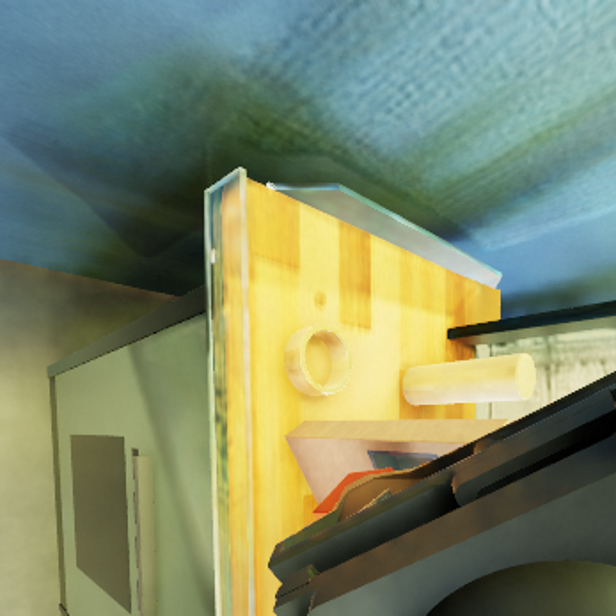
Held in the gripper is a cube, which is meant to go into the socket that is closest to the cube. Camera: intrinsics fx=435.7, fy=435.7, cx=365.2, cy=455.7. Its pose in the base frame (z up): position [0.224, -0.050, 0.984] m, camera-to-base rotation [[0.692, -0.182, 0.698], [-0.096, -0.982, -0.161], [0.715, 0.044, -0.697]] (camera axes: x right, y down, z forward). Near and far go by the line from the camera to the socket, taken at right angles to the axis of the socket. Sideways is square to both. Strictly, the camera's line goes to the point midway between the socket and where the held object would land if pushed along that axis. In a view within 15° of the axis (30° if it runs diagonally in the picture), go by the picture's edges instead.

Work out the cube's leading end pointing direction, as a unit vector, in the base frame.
[0.89, 0.46, 0.01]
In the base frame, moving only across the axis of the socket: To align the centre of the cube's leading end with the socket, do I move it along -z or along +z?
+z
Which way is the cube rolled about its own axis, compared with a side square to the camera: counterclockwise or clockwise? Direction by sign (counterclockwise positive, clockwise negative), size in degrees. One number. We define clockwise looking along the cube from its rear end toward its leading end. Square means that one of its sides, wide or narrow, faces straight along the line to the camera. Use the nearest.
-28
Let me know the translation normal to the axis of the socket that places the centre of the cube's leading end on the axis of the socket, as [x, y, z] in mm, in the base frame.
[1.2, -2.8, 6.1]
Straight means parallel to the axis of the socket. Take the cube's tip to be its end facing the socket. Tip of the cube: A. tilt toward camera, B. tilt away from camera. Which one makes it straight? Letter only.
B
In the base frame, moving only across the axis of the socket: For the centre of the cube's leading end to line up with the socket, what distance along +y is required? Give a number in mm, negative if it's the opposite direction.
-2.8
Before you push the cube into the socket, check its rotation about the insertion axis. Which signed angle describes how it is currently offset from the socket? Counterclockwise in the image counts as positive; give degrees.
+12°
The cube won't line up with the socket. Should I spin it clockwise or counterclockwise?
Spin it 12° clockwise.
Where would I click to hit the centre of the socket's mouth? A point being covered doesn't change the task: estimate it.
[412, 485]
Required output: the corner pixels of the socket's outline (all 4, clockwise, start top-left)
[371, 454], [433, 458], [454, 519], [394, 508]
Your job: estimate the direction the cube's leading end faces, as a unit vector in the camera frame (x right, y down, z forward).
[0.58, -0.61, 0.54]
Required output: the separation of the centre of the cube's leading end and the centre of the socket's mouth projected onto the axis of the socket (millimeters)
11.5 mm
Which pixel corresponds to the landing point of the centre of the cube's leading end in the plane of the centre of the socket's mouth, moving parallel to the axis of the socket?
[399, 479]
